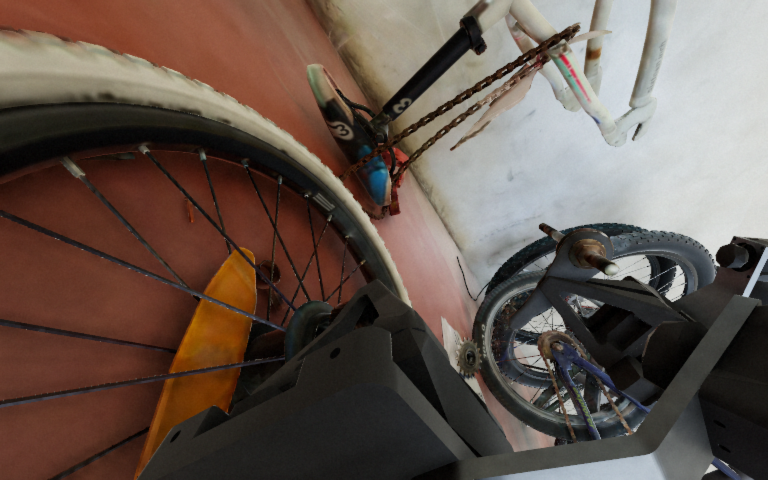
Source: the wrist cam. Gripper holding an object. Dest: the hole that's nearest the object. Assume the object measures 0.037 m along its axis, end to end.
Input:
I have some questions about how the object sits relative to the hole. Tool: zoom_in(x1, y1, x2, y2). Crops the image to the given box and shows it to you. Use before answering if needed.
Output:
zoom_in(260, 250, 440, 430)
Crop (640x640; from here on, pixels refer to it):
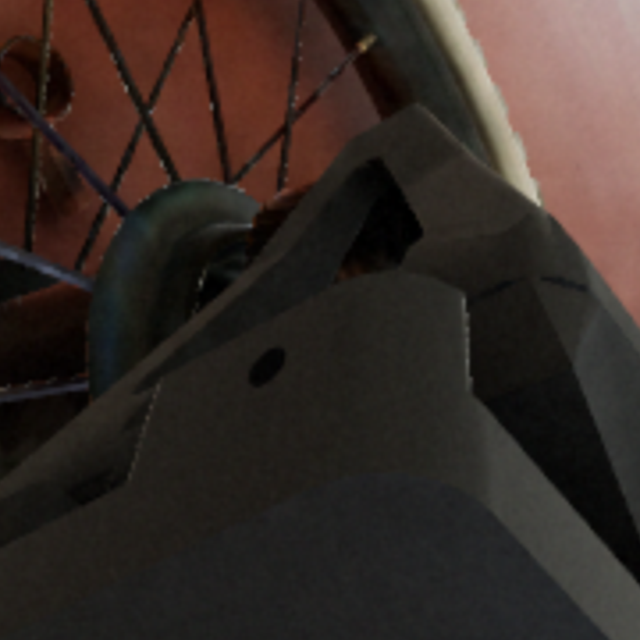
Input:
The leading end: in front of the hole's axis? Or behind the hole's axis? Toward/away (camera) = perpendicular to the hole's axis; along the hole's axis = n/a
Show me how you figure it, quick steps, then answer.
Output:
Leading end at (290, 261), hole at (270, 338)
Gap along the axis ≈ 3.8 mm
Pushed straight in, it lands at (273, 266)
Its miss has a component of 19.4 px away from the viewer
Scale that way ≈ 3.71 px/mm
Offset = 19.4 / 3.71 = 5.2 mm
Final answer: Behind
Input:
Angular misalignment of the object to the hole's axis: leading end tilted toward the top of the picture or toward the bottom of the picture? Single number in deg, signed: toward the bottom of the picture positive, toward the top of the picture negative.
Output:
-3
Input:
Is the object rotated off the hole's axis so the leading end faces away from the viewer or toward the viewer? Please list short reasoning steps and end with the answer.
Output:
If it were straight, the object would be seen about 54° from end-on
It's seen about 45° from end-on
Its back end leans 54 - 45 = 9° toward the viewer, so its leading end points away from the viewer
Final answer: Away
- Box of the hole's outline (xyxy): [198, 234, 331, 453]
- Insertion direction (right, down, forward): [-0.85, 0.38, 0.37]
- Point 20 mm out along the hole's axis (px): (369, 309)
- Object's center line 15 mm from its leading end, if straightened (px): (362, 237)
